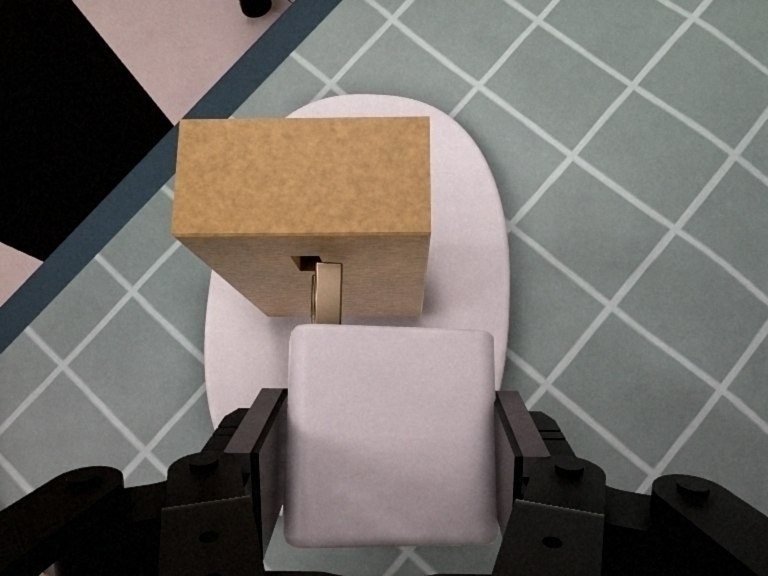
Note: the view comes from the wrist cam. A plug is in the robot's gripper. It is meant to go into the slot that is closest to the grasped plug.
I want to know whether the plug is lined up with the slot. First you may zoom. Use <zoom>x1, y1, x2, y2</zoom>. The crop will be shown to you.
<zoom>120, 120, 470, 470</zoom>
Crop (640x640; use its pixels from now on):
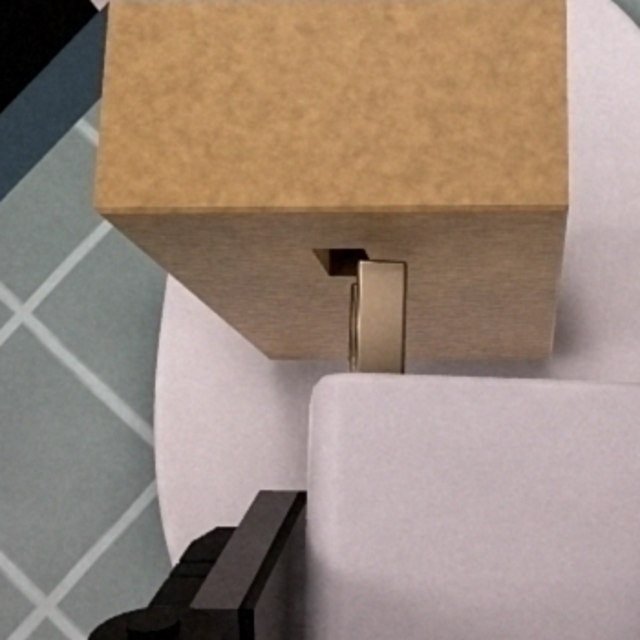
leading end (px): [378, 273]
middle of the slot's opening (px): [345, 263]
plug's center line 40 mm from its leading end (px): [369, 587]
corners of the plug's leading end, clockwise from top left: [357, 258], [407, 260], [396, 286], [350, 284]
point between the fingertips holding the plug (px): [492, 577]
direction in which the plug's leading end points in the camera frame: [0.01, -0.98, 0.22]
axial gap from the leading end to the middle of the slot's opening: 3 mm
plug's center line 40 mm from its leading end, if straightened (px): [370, 587]
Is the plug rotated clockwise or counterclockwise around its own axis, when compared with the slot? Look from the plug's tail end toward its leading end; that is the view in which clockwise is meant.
clockwise
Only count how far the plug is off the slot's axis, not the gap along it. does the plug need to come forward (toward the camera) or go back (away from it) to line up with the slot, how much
back, 9 mm
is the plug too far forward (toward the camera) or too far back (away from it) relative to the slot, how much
too far forward, 9 mm
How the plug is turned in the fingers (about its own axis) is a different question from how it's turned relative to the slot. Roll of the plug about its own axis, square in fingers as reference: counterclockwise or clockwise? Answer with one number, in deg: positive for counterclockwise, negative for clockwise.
-10.9
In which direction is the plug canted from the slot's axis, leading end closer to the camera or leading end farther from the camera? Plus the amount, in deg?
closer, 0.1°
